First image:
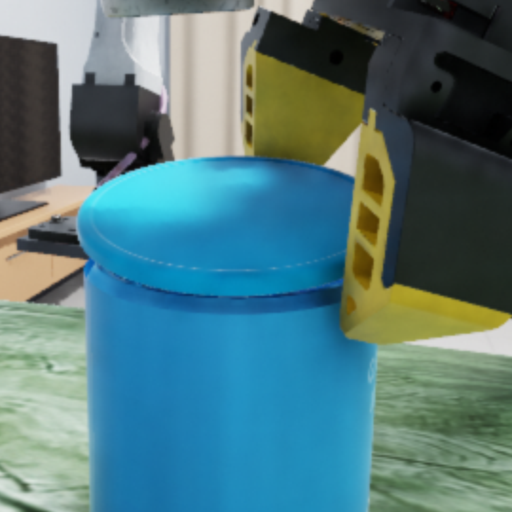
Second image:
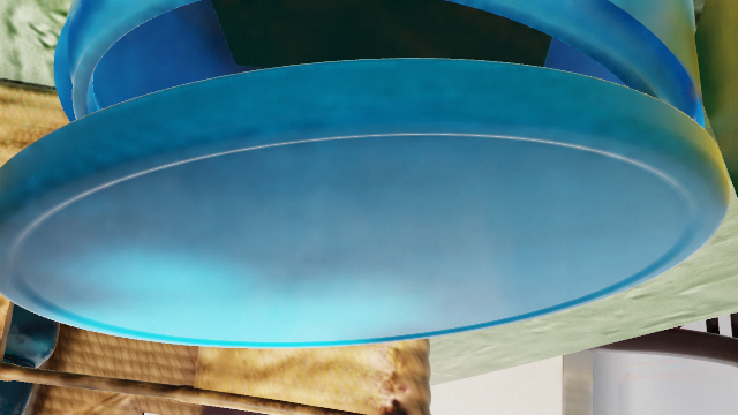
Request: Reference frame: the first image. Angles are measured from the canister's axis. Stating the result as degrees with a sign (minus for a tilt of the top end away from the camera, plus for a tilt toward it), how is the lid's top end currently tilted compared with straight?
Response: +11°
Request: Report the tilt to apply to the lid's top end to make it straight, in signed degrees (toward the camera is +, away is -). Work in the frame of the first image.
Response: -11°
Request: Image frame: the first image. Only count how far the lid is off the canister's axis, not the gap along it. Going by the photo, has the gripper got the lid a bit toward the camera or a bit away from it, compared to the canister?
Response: A bit away from the camera, 1 mm.
